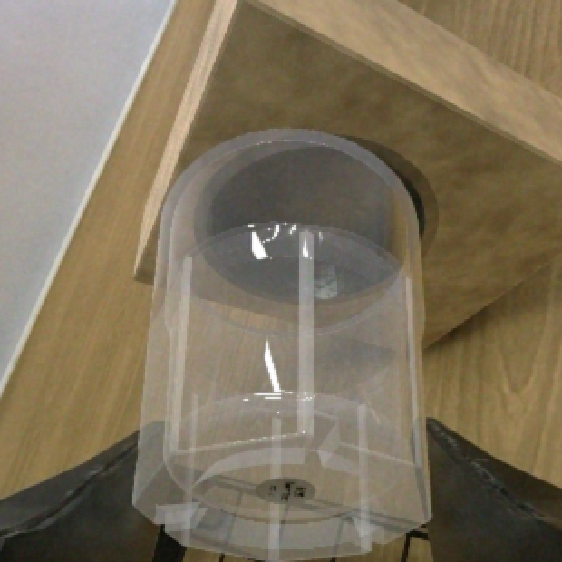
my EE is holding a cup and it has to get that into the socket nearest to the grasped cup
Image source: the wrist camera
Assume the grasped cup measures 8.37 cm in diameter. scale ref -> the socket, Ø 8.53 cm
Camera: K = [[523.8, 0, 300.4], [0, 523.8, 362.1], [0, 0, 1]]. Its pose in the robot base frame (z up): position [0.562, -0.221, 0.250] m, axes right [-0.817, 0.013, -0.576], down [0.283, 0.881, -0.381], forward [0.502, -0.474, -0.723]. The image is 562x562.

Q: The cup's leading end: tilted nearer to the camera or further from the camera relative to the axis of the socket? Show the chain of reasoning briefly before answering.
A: Leading end at (289, 252)
50 mm back along its center line: (288, 371)
If it were straight, that would be at (290, 389)
The difference has a component of 15.0 px nearer to the camera
At about 1.6 px/mm, that's 15.0 / 1.6 = 9.4 mm
Its rear end leans asin(9.4 / 50) = 11° that way, so its leading end points further from the camera
Final answer: Further
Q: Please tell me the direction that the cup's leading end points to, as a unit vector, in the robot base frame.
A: [0.10, -0.98, -0.16]
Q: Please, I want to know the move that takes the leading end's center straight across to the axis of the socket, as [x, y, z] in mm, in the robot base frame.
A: [6.2, 0.0, -25.9]
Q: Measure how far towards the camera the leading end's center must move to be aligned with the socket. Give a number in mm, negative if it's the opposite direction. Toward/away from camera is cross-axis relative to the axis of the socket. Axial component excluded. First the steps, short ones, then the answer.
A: Leading end at (289, 252), socket at (315, 236)
Gap along the axis ≈ 28.7 mm
Pushed straight in, it lands at (289, 189)
Its miss has a component of 47.9 px nearer to the camera
Scale that way ≈ 1.92 px/mm
Offset = 47.9 / 1.92 = 24.9 mm
Final answer: -24.9
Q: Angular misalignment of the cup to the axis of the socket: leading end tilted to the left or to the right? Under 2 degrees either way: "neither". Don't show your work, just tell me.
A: neither
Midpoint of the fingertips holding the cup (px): (291, 415)
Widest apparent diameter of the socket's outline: 218 px
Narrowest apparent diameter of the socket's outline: 151 px
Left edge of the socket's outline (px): (208, 239)
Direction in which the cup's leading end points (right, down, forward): [0.00, -0.78, 0.63]
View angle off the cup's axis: 39 degrees
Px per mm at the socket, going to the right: 2.5
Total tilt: 11 degrees
